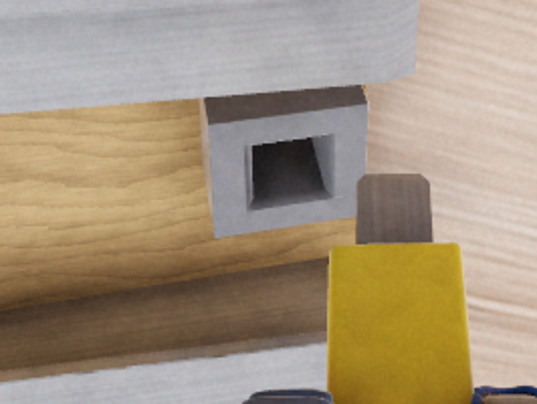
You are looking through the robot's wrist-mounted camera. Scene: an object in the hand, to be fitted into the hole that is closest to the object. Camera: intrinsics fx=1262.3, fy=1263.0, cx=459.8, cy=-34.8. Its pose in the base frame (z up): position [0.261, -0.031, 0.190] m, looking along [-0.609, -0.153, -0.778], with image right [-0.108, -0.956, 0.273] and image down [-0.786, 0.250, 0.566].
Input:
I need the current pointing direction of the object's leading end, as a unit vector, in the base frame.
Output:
[-0.02, -0.21, -0.98]
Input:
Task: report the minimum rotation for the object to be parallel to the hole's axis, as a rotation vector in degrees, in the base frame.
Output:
[12, -1, 0]
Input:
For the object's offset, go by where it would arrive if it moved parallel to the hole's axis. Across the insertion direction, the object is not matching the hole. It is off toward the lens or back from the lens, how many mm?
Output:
Toward the lens, 6.4 mm.
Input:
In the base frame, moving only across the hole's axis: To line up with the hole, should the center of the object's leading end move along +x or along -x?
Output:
-x
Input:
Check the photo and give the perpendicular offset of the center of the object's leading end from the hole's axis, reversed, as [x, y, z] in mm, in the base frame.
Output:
[-6.8, 15.6, 0.0]
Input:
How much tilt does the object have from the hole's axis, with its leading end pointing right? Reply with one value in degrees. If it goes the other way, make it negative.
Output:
12
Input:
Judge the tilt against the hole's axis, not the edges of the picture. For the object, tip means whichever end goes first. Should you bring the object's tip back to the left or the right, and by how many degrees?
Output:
The left, 12°
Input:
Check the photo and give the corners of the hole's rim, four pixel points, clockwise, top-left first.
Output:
(247, 147), (332, 135), (331, 196), (249, 209)
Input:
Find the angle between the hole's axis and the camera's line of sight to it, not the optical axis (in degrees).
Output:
45
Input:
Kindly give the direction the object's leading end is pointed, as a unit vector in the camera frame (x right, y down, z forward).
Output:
[-0.07, -0.59, 0.80]
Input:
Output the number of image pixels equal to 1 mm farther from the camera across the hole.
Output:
4.0
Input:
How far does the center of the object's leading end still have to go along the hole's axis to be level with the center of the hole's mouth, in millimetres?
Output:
17.9 mm
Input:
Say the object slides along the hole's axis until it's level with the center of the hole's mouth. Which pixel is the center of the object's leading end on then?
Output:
(368, 122)
